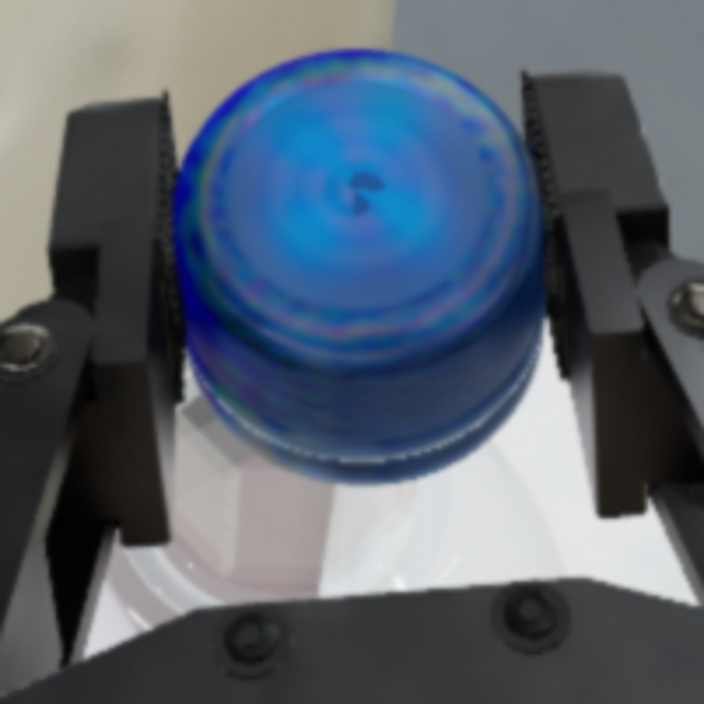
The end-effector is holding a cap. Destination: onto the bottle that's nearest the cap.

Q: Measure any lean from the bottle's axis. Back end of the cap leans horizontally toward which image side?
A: Left
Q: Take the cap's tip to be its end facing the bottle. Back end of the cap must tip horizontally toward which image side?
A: Right
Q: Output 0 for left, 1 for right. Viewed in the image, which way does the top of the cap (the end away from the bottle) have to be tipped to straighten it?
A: 1
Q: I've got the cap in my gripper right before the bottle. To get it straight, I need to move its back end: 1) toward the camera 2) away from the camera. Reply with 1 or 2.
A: 2
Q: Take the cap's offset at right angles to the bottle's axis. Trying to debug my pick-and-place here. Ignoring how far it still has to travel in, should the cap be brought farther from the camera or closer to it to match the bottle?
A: Farther
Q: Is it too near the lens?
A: Yes
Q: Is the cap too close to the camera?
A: Yes.
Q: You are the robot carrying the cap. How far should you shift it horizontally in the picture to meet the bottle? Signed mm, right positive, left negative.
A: -6.1 mm
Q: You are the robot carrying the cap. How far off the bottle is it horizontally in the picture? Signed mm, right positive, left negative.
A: +6.1 mm
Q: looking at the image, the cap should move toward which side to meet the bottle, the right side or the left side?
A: the left side
